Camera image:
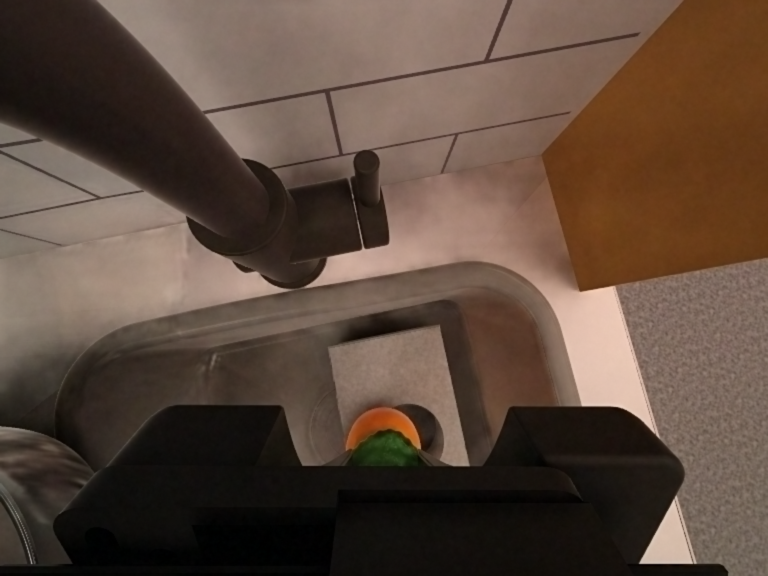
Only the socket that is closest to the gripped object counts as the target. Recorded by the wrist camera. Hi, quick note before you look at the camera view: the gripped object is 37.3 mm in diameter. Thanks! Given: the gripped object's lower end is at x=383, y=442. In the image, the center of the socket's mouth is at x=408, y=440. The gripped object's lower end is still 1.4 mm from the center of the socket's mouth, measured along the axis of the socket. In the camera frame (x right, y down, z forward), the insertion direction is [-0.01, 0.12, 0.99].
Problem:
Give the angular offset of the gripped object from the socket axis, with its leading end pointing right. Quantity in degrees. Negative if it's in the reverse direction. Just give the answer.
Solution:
0
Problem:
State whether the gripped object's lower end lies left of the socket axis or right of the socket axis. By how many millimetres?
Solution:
left, 13.3 mm
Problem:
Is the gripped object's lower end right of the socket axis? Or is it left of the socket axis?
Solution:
left
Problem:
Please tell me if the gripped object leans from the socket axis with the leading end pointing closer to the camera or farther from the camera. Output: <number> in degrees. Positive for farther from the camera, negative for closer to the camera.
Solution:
3
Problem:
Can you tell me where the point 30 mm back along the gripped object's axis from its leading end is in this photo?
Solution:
x=383, y=462
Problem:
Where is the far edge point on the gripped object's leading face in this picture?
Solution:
x=388, y=480
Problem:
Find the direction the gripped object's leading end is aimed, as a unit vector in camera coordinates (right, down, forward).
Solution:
[0.00, 0.18, 0.98]
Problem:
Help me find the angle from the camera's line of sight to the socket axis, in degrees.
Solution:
19°
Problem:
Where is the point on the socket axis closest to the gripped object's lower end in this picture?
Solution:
x=408, y=441
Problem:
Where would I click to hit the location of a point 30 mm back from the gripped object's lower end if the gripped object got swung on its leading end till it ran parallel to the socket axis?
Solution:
x=384, y=466
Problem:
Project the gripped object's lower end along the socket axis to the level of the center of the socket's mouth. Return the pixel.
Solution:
x=383, y=441
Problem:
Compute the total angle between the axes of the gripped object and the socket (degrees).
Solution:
3°
